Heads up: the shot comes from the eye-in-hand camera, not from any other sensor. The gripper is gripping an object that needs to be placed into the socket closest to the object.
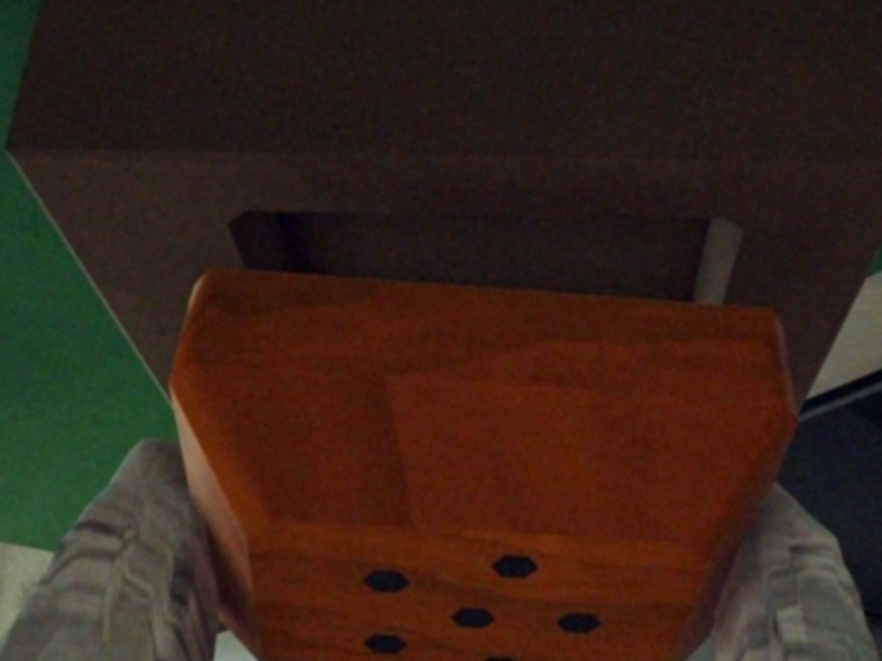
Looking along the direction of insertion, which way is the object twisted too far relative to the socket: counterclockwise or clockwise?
clockwise
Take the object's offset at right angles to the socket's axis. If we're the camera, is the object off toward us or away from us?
toward us
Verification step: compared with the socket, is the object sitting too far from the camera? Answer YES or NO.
NO
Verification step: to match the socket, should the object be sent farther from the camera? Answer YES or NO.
YES
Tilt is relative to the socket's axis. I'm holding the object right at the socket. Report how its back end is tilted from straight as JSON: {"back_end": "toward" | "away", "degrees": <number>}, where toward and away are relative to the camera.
{"back_end": "toward", "degrees": 15}
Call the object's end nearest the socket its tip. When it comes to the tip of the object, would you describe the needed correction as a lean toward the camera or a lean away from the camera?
Toward
